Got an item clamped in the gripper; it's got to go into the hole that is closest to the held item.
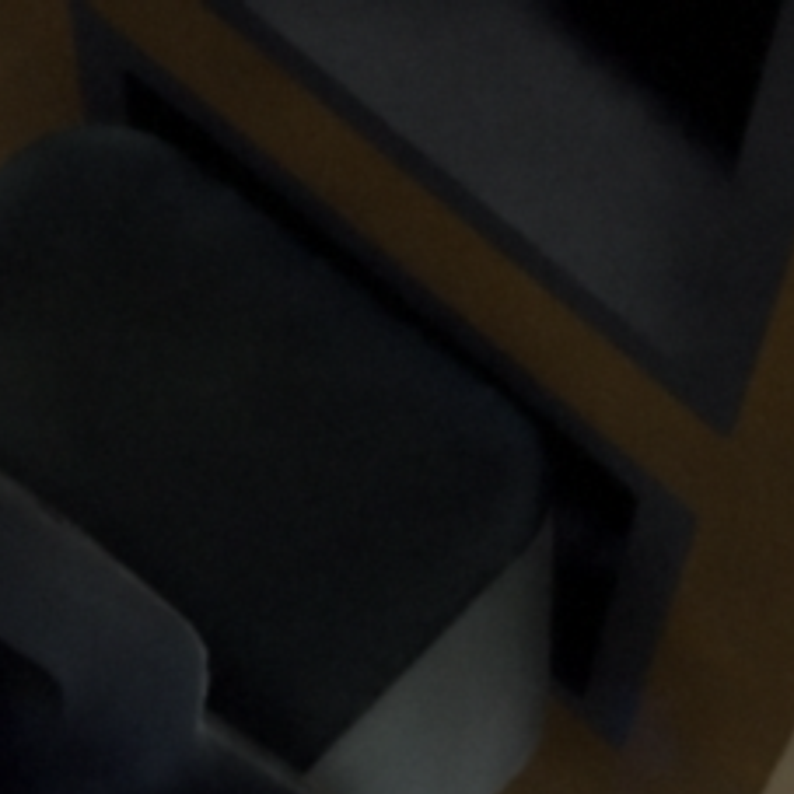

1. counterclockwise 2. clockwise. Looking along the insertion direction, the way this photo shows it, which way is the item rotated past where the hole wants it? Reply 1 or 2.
1
